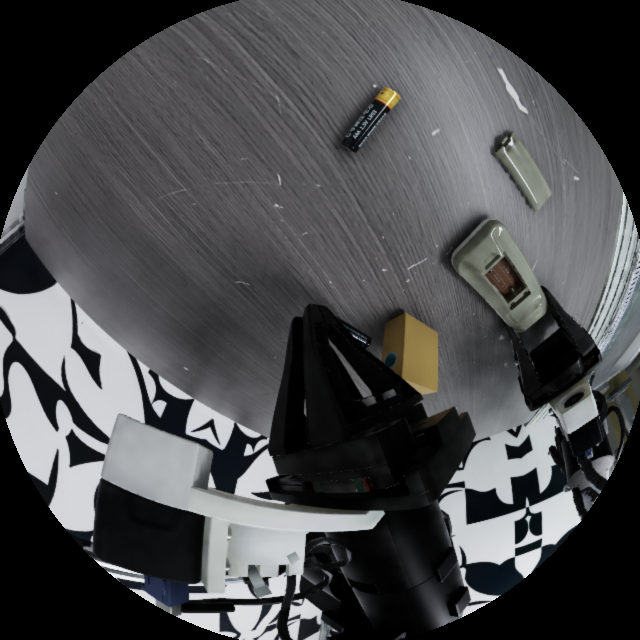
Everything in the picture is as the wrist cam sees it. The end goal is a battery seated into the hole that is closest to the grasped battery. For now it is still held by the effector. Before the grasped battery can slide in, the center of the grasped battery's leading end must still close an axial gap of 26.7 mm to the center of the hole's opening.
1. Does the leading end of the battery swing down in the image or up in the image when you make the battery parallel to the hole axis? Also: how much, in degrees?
up, 4°

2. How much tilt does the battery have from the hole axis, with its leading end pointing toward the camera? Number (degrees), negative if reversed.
-6

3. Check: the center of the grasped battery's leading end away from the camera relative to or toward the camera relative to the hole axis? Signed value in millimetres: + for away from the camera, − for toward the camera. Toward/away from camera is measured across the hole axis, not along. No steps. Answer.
-0.7
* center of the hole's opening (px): (390, 360)
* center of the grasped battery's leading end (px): (367, 342)
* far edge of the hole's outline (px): (386, 358)
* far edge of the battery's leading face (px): (363, 340)
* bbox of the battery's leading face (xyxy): [362, 336, 372, 349]
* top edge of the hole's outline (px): (393, 353)
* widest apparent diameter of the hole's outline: 16 px
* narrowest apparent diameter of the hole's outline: 10 px
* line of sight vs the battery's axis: 53°
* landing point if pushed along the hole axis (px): (393, 354)
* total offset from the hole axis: 5.0 mm
